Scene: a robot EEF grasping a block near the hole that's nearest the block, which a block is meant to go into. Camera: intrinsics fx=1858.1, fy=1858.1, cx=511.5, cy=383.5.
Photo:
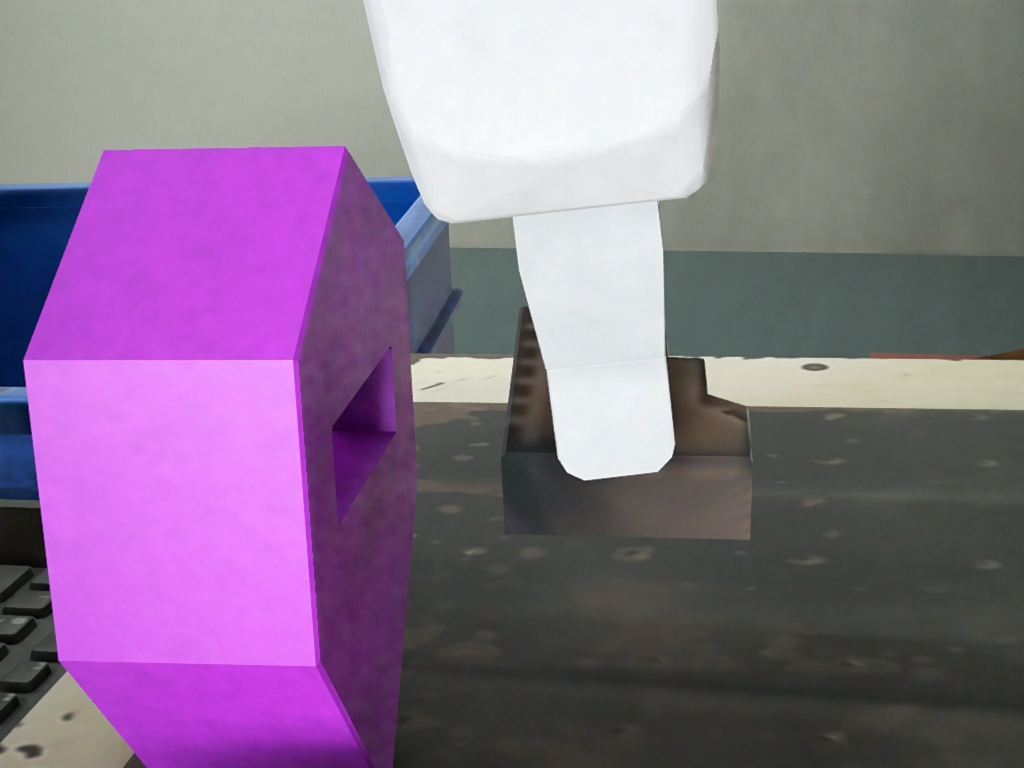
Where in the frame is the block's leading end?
(512, 413)

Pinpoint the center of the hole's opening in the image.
(366, 429)

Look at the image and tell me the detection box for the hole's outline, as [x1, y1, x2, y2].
[331, 344, 396, 526]

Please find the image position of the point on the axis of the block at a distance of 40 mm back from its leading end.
(743, 414)

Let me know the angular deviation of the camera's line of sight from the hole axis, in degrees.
78°

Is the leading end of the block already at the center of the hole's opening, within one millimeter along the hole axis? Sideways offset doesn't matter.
no

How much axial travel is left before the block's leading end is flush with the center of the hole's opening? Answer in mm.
25.7 mm

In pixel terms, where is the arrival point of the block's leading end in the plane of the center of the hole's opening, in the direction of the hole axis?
(368, 413)

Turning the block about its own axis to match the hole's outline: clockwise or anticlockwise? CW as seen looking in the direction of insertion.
clockwise

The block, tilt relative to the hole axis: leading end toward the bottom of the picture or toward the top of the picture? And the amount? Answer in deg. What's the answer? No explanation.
0°

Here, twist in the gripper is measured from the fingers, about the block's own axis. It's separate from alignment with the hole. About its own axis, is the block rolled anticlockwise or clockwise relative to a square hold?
anticlockwise

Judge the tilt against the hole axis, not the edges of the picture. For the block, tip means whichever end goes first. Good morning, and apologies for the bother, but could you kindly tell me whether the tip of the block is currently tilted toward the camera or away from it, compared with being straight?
Toward

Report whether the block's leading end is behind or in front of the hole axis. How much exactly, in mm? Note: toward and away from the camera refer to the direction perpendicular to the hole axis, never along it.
behind, 1.2 mm
